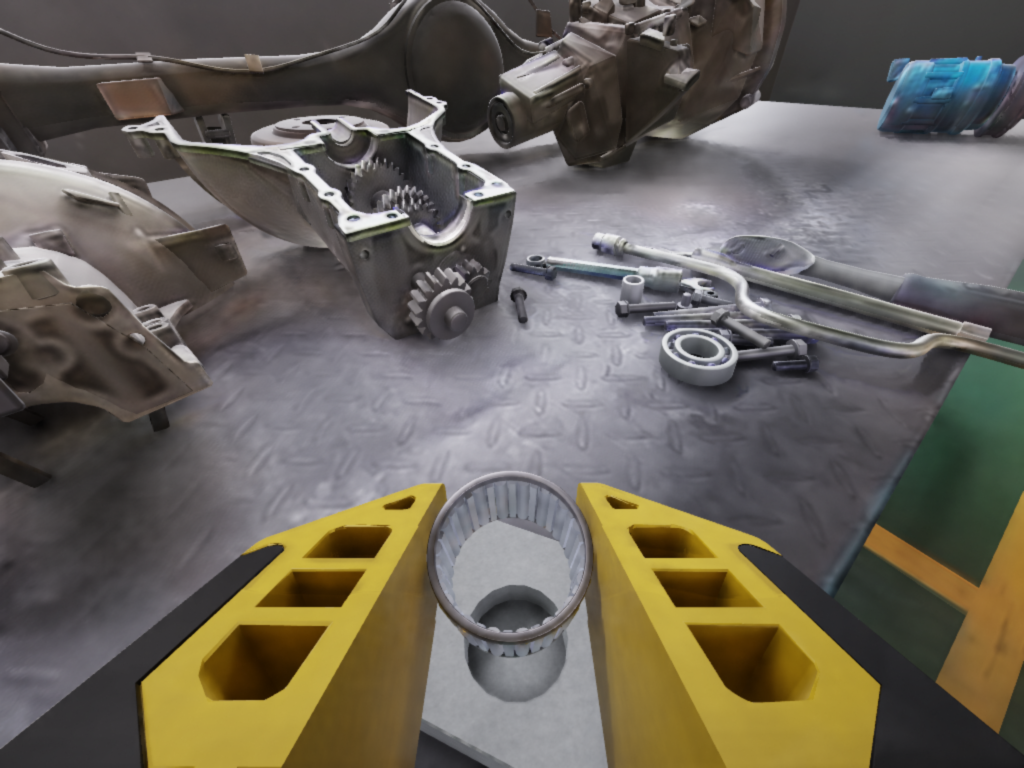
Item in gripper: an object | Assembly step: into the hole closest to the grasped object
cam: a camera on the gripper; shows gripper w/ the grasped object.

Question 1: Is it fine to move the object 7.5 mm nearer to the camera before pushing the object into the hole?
Not yet. That move goes the wrong way. Swing the object's back end 9.7° further from the camera, pivoting on its leading end. Shift the object 7.5 mm further from the camera. Then slide it straight in.
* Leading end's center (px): [511, 577]
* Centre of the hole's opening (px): [515, 637]
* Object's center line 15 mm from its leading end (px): [510, 557]
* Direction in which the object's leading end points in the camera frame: [0.02, 0.64, 0.77]
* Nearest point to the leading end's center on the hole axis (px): [509, 547]
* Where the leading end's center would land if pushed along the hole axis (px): [517, 662]
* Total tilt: 9.7°
